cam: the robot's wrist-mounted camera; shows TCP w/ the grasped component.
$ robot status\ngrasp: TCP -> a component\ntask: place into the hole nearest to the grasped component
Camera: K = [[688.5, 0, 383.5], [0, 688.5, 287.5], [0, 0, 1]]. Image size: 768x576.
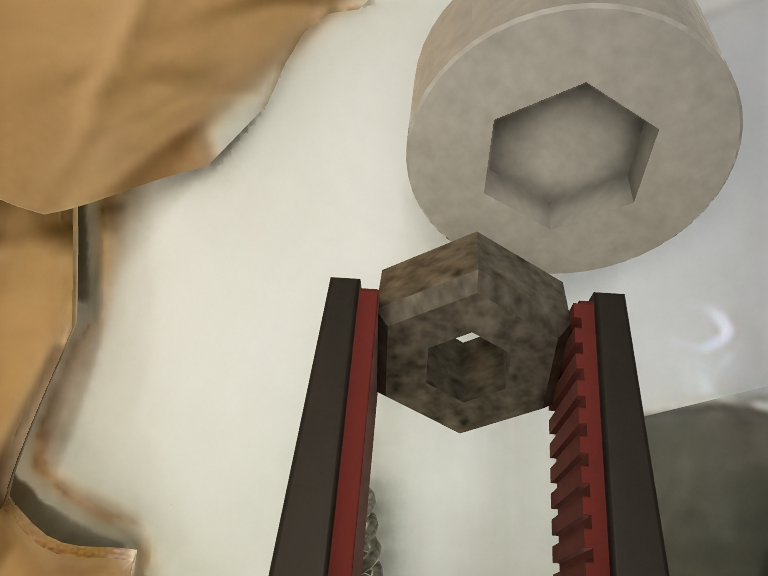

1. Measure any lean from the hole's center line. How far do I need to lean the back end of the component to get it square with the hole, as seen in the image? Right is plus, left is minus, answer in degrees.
-2°
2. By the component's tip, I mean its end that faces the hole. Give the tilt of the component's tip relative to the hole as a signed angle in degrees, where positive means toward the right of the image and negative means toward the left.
-2°
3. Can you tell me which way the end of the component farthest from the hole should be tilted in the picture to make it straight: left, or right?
Left
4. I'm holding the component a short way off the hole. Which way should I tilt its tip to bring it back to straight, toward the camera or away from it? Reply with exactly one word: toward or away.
toward
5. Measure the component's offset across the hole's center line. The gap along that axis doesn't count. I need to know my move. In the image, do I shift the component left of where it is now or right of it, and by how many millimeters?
Right of it, 20 mm
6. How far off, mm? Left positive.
20 mm
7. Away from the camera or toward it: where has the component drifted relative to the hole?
Away from it
